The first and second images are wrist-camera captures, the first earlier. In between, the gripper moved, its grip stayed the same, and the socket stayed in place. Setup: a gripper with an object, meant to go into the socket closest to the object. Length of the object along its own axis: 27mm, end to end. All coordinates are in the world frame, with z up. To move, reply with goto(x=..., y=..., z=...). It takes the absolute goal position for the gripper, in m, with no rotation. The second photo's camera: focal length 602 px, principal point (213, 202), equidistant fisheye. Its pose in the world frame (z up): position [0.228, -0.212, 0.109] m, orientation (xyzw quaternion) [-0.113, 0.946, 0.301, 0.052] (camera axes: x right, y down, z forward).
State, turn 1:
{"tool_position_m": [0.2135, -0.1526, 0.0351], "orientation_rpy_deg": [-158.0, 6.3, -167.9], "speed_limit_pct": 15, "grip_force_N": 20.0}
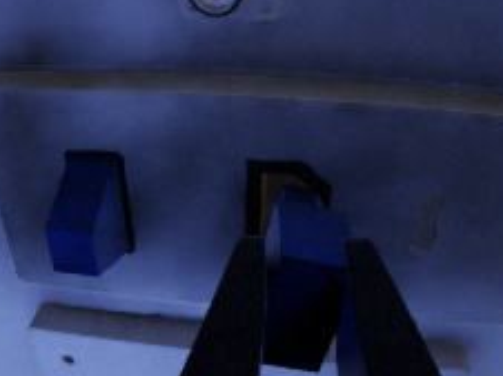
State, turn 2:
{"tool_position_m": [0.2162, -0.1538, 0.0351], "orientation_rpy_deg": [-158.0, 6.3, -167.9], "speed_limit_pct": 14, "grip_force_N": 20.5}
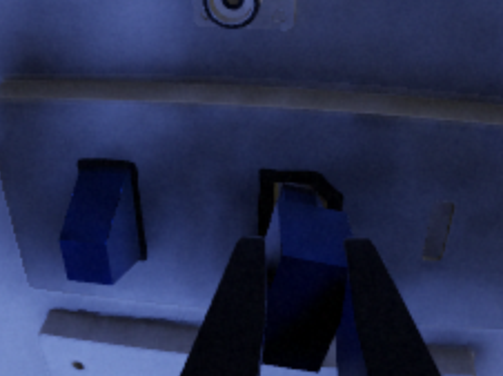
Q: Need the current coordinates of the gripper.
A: [0.2162, -0.1538, 0.0351]

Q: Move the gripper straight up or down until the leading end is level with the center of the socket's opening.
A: goto(x=0.2162, y=-0.1538, z=0.0324)

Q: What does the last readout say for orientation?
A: [-158.0, 6.3, -167.9]
